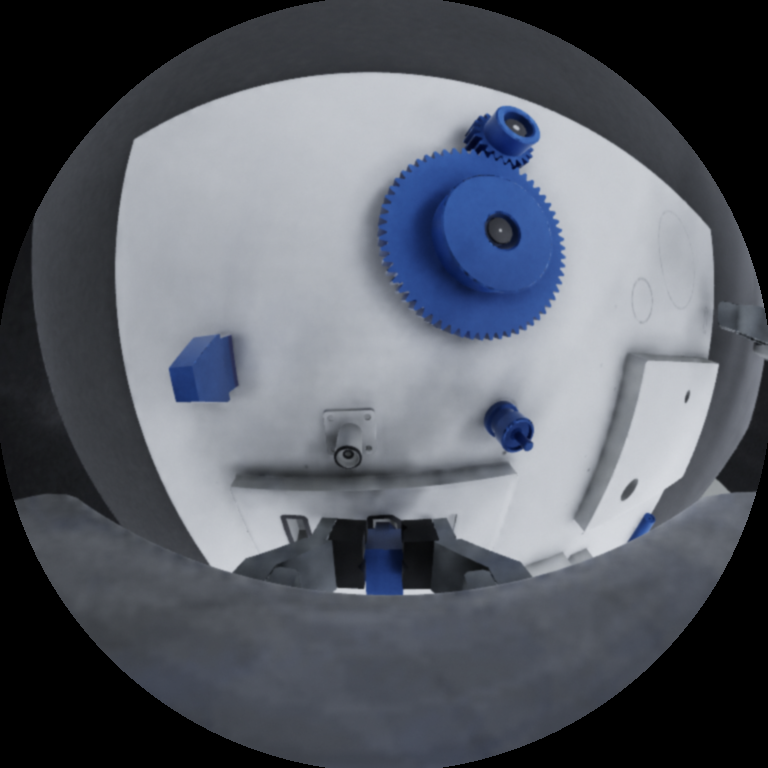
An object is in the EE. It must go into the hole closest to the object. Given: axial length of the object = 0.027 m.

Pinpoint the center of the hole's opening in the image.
[385, 533]

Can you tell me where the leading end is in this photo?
[386, 541]

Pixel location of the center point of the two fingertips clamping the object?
[384, 536]

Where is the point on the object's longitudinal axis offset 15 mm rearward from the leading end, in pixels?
[385, 559]

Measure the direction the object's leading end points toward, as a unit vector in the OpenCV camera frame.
[0.02, 0.12, 0.99]

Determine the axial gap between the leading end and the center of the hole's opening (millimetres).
4.2

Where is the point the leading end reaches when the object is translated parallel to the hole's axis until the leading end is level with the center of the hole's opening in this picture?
[385, 533]

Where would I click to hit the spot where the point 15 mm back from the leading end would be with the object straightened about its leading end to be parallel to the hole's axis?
[389, 570]

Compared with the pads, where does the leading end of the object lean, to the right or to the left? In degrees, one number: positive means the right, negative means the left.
0

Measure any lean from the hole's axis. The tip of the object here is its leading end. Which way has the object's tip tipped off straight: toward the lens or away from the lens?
Away from the lens, by 25°.

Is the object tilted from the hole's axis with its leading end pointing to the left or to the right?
right
